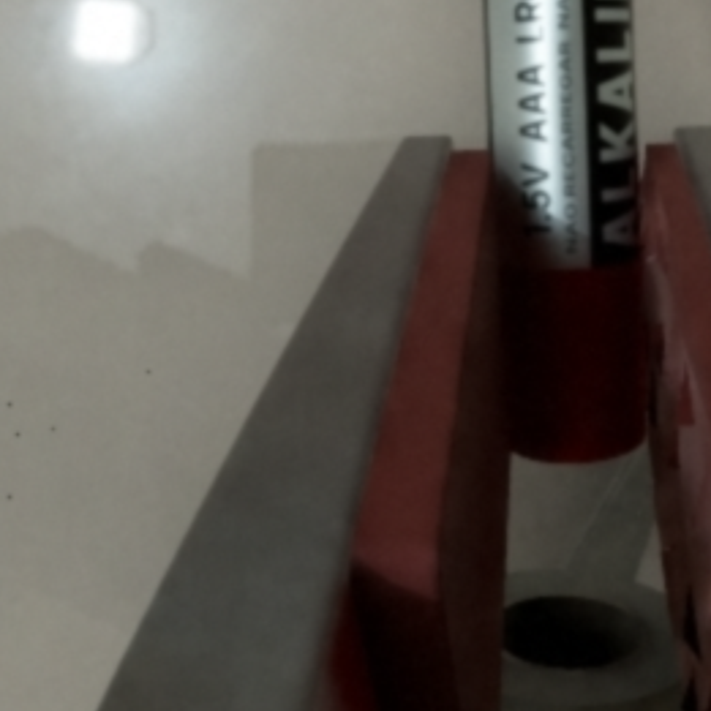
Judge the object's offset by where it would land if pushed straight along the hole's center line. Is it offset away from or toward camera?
Away
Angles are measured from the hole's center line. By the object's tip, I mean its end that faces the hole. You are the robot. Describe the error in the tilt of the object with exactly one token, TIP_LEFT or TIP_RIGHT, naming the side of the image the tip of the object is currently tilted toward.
TIP_RIGHT
